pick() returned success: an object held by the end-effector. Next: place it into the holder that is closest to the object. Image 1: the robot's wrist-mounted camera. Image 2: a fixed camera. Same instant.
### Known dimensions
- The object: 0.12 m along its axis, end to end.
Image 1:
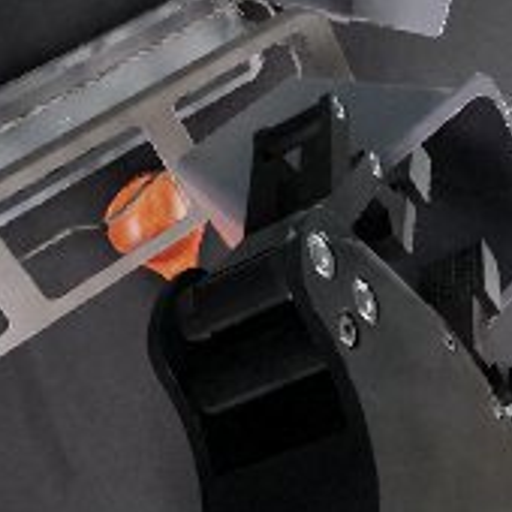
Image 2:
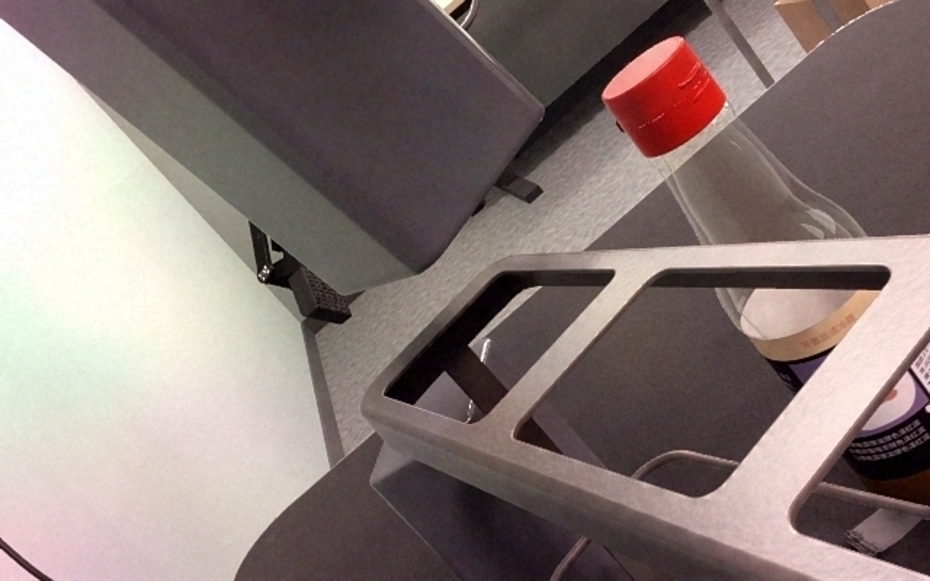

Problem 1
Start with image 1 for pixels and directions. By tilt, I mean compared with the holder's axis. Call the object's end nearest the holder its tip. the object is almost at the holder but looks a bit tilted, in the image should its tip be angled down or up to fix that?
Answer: its tip should be angled up.

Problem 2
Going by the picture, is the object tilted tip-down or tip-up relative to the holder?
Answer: tip-down

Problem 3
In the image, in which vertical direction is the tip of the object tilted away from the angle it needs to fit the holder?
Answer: Down

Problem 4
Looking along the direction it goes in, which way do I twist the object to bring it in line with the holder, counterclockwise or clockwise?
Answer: Twist it 4° clockwise.

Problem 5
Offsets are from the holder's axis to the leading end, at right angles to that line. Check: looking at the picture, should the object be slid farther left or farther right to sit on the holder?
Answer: Farther right

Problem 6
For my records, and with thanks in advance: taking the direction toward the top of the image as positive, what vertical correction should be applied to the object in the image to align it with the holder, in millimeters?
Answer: +11.3 mm
